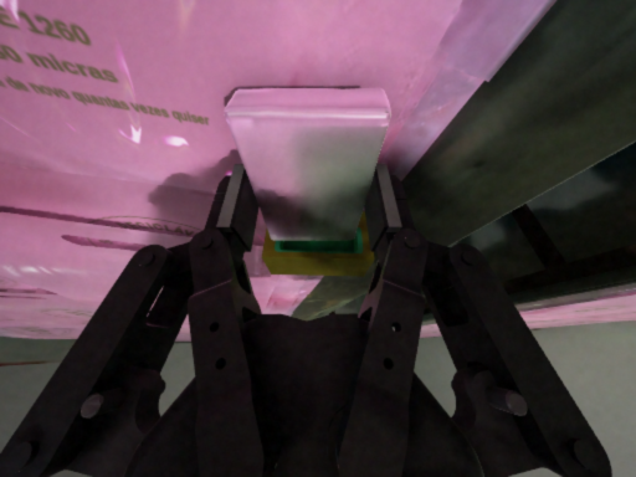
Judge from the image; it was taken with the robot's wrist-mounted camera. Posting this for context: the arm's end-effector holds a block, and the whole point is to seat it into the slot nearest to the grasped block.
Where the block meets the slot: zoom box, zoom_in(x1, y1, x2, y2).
zoom_in(180, 40, 440, 300)
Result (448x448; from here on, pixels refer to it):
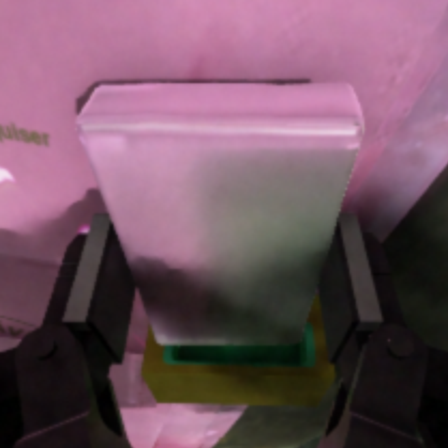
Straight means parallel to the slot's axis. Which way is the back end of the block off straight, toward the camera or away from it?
Away from the camera, by 3°.
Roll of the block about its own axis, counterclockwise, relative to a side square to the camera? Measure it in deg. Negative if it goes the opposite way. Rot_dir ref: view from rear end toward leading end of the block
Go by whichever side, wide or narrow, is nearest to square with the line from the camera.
-2
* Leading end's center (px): (228, 327)
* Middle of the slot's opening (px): (239, 341)
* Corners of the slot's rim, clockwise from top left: (176, 320), (304, 323), (307, 364), (170, 361)
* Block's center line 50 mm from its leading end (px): (225, 224)
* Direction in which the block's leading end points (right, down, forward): [0.00, 0.54, 0.84]
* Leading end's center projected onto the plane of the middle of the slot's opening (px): (229, 342)
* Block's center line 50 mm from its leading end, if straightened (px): (227, 230)
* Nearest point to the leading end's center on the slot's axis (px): (240, 326)
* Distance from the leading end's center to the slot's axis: 4.7 mm
